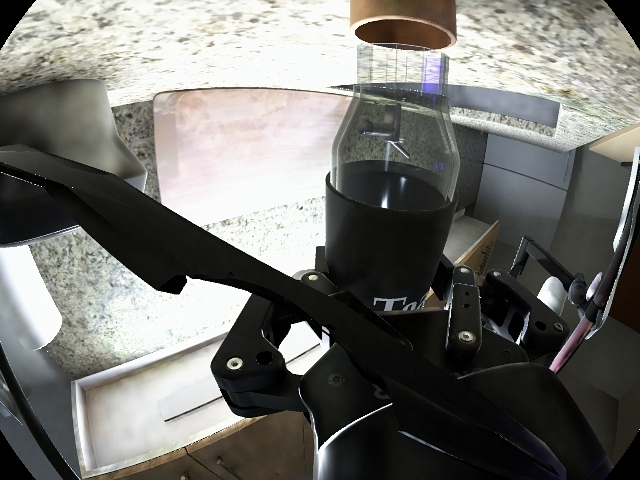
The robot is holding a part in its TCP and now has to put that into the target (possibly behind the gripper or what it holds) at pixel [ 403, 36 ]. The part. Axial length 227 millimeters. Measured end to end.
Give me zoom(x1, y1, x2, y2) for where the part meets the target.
zoom(190, 0, 570, 380)
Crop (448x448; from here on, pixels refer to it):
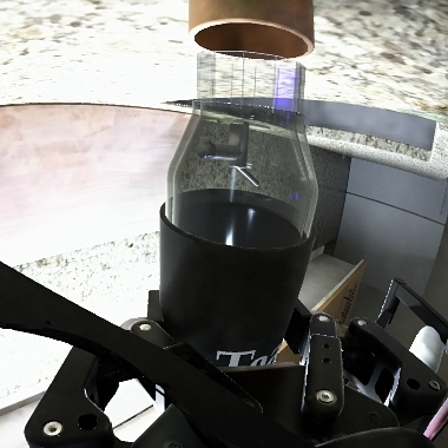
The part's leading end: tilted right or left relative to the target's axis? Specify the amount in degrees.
0°
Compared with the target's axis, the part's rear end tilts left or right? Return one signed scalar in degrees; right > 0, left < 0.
0
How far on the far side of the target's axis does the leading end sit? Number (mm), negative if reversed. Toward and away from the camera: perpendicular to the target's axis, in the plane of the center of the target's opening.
0
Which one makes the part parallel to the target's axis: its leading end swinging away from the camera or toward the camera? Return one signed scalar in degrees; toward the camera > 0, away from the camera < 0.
-9
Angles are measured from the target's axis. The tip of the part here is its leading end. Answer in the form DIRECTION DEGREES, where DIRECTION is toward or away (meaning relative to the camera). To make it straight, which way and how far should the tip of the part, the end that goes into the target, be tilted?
away 9
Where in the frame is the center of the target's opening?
(251, 43)
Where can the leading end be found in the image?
(250, 60)
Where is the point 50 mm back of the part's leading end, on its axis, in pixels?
(242, 183)
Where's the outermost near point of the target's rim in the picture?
(251, 22)
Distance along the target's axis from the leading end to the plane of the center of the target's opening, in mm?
7 mm
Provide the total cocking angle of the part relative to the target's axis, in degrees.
9°
